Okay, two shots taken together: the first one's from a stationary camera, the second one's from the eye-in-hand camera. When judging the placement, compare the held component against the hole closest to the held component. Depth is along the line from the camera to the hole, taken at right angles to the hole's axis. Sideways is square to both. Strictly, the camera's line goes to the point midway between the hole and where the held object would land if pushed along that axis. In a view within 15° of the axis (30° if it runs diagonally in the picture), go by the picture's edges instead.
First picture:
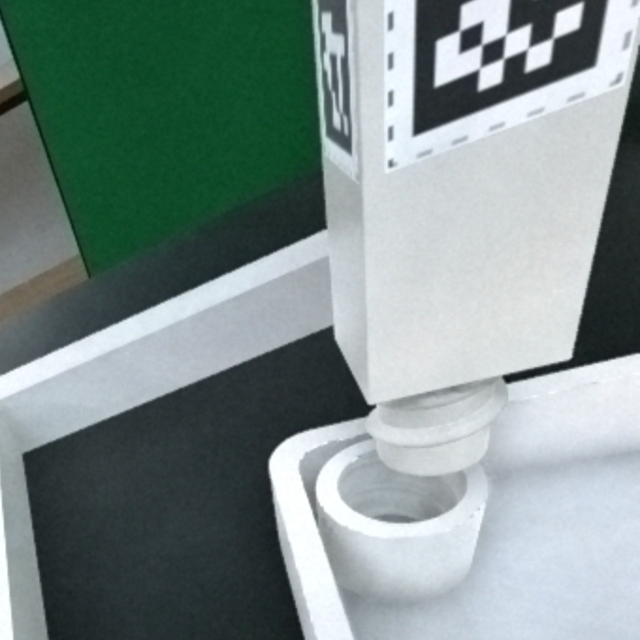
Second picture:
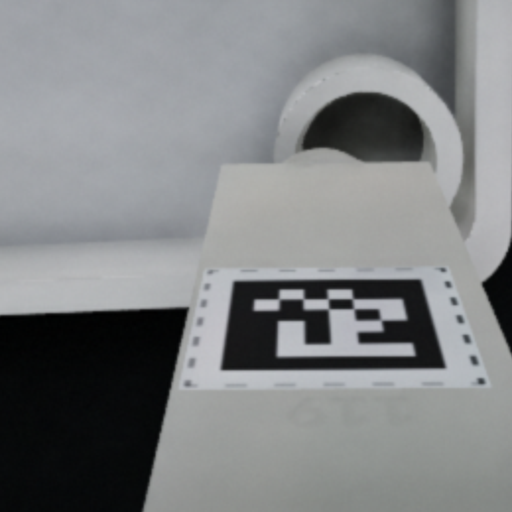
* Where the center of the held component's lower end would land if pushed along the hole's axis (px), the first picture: [428, 457]
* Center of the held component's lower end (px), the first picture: [429, 450]
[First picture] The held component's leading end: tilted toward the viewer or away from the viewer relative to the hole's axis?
Toward
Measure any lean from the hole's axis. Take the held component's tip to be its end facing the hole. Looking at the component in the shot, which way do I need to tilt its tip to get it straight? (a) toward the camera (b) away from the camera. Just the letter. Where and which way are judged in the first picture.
b
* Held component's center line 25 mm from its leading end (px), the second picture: [325, 257]
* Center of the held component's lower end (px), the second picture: [321, 203]
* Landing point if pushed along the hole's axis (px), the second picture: [321, 200]
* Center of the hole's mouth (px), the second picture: [365, 163]
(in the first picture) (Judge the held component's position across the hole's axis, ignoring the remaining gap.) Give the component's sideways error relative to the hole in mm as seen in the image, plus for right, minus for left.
+5.2 mm
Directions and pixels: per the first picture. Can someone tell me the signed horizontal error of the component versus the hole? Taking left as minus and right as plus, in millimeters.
+5.2 mm
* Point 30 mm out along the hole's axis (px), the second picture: [375, 203]
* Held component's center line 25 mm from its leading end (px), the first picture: [434, 351]
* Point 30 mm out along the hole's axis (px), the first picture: [407, 373]
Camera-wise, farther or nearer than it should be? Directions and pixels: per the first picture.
Farther
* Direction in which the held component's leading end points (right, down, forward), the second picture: [0.01, -0.40, 0.91]
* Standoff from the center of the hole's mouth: 0.0021 m
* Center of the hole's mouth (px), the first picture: [398, 482]
